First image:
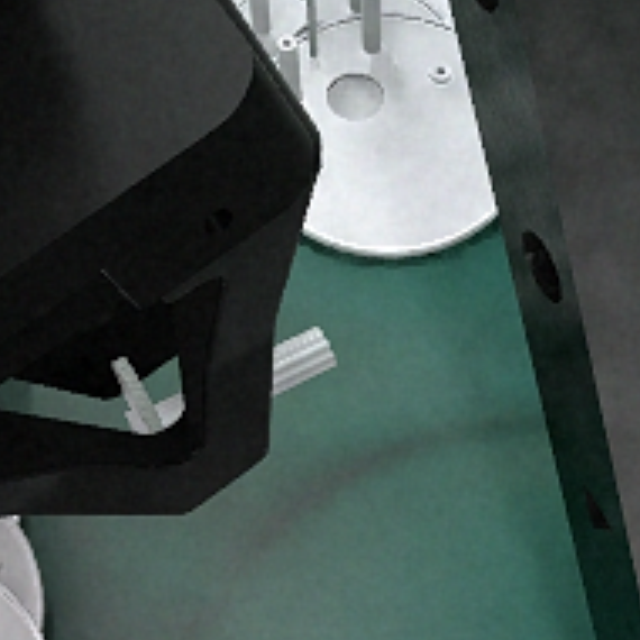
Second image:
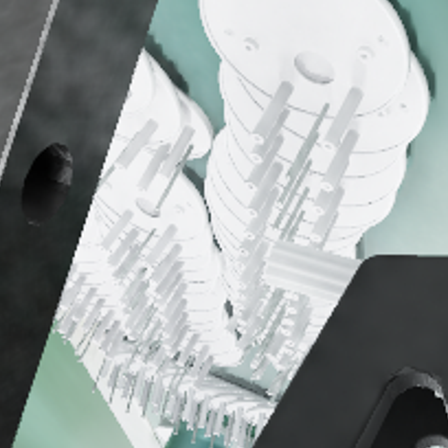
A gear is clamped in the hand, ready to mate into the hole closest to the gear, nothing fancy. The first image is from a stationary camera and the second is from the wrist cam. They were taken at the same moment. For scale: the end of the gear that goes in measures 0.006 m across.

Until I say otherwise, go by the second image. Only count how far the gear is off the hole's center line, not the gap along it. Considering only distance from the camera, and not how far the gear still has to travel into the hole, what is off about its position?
It is too far from the camera
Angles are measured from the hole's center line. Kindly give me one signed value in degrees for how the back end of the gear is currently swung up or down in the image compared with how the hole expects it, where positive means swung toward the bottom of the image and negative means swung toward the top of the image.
-3°
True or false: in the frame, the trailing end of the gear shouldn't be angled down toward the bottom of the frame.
False
